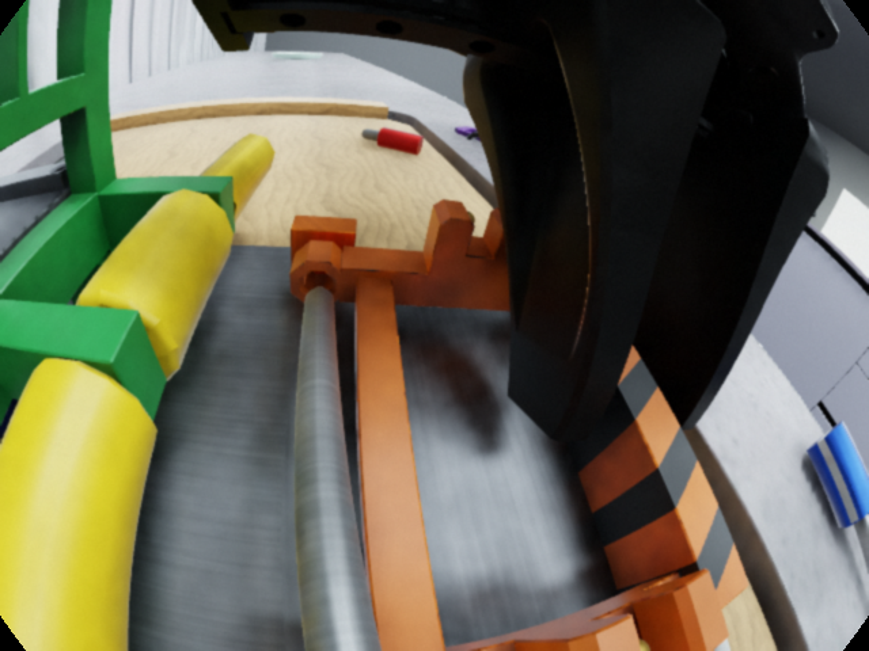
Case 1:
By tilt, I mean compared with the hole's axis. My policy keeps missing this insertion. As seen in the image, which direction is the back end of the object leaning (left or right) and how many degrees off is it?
Right, 2.0 degrees
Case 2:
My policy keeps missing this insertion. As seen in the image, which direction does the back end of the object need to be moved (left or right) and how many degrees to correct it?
Left, 2.0 degrees
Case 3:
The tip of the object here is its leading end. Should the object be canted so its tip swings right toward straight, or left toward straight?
Right
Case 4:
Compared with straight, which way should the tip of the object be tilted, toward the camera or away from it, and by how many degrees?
Toward the camera, 14.9°
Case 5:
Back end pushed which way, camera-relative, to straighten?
Away from the camera.
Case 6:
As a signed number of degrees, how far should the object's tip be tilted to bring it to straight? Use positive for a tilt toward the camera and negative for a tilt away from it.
+14.9°
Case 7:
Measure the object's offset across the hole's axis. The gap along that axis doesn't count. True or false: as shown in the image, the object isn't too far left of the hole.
True
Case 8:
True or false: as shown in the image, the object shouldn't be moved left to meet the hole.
False
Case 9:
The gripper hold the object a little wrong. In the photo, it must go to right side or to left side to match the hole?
Left side
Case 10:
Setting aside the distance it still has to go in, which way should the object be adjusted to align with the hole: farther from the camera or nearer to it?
Farther
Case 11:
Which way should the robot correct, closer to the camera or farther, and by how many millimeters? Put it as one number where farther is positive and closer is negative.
+2.2 mm
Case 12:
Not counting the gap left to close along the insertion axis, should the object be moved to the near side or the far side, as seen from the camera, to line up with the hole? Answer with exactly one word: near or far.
far
